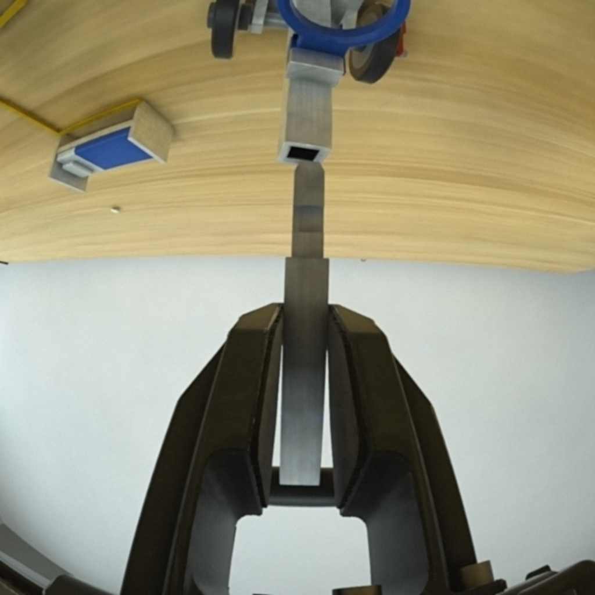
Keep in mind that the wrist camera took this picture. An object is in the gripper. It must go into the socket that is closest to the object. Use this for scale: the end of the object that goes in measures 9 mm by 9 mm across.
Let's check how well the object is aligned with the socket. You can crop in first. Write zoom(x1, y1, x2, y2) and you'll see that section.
zoom(240, 120, 380, 260)
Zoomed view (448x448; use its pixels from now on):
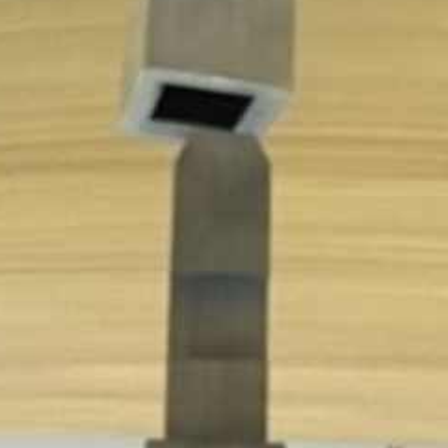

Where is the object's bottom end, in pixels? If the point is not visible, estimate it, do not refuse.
x=221, y=144

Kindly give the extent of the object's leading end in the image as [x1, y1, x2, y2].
[184, 126, 261, 162]

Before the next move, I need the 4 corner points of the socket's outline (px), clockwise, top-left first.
x=162, y=84, x=264, y=100, x=236, y=142, x=142, y=129

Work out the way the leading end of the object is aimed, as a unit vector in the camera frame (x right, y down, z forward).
[0.03, -1.00, 0.03]

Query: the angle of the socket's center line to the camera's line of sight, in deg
62°

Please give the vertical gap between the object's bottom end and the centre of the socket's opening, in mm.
5.0 mm

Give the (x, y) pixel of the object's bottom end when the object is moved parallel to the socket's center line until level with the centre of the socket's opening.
x=223, y=101

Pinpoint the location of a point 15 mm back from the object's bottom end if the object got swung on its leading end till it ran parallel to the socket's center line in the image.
x=216, y=288

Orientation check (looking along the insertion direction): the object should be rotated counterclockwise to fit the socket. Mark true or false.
False

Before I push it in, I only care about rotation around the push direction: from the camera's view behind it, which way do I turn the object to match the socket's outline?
Clockwise

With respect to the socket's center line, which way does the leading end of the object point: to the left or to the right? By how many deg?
left, 1°

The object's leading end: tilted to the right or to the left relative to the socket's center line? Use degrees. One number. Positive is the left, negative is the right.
+1

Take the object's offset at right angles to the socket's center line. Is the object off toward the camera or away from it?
toward

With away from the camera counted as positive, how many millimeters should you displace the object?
3.2 mm

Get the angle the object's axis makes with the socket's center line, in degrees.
1°
